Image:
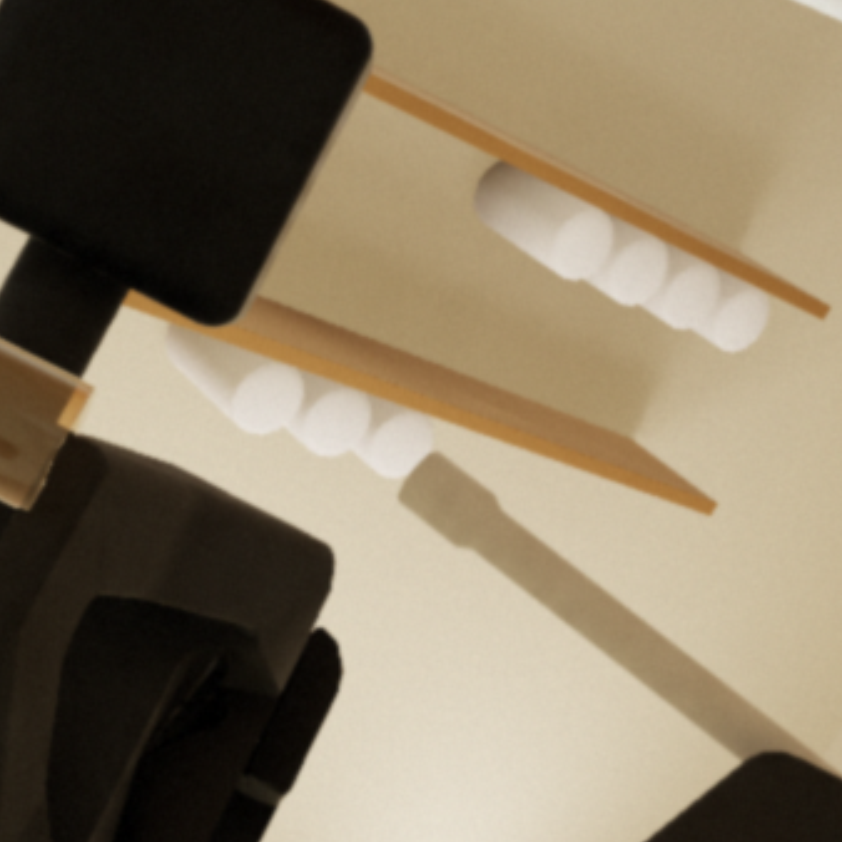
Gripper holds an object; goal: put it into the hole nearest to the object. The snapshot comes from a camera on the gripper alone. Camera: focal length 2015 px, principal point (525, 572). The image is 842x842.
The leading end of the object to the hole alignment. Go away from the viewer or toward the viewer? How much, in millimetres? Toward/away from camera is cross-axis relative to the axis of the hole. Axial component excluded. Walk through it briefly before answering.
Leading end at (416, 475), hole at (60, 449)
Gap along the axis ≈ 21.4 mm
Pushed straight in, it lands at (108, 334)
Its miss has a component of 4.0 px toward the viewer
Scale that way ≈ 2.04 px/mm
Offset = 4.0 / 2.04 = 2.0 mm
Answer: Away, 2.0 mm
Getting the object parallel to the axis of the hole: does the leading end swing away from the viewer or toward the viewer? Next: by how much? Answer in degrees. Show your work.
If it were straight, the object would be seen about 92° from end-on
It's seen about 73° from end-on
Its rear end leans 92 - 73 = 19° toward the viewer, so its leading end points away from the viewer
Answer: Toward, 19°
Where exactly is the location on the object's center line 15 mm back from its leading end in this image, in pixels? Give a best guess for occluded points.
(597, 616)
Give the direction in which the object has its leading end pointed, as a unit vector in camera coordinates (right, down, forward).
[-0.77, -0.60, 0.22]
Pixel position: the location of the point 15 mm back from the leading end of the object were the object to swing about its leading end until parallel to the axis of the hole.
(626, 571)
